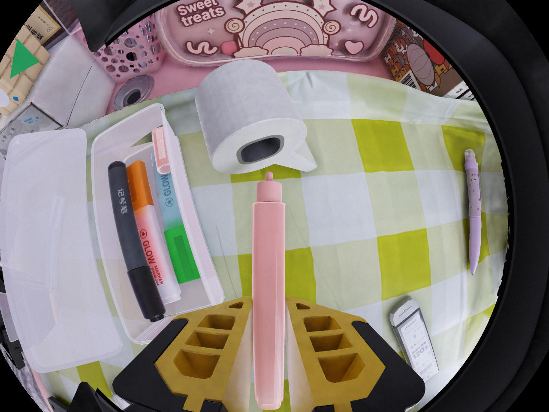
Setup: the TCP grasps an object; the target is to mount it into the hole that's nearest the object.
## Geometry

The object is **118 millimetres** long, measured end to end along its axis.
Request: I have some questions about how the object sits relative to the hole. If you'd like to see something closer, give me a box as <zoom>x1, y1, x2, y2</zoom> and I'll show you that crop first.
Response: <zoom>180, 110, 410, 340</zoom>
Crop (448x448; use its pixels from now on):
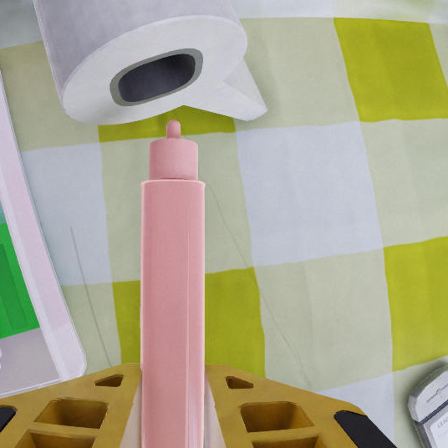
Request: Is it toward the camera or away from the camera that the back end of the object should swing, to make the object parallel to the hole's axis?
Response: away
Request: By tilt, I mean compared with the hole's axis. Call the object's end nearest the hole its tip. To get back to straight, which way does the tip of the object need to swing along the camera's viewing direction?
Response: Toward the camera
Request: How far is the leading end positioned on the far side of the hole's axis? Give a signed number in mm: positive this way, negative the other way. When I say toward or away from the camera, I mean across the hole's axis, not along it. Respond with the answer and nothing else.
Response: 1.0
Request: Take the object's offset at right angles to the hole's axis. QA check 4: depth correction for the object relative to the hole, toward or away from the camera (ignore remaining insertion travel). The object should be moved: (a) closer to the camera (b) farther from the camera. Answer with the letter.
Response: a
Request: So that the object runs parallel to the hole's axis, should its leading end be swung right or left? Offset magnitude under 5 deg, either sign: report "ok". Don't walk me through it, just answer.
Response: left
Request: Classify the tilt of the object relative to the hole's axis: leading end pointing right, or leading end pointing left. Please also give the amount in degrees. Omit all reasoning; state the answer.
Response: 20 deg right
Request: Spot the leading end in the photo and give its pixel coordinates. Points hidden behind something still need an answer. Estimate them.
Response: (173, 120)
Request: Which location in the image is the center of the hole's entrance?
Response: (157, 79)
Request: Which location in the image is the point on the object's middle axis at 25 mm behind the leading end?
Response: (172, 225)
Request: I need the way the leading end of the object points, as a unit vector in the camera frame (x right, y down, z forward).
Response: [0.00, -0.98, 0.20]
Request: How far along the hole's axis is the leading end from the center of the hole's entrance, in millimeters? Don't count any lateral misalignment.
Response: 11.2 mm
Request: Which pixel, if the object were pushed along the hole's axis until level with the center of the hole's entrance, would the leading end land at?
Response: (158, 80)
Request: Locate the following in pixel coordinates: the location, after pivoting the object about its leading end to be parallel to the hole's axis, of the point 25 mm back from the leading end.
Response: (211, 218)
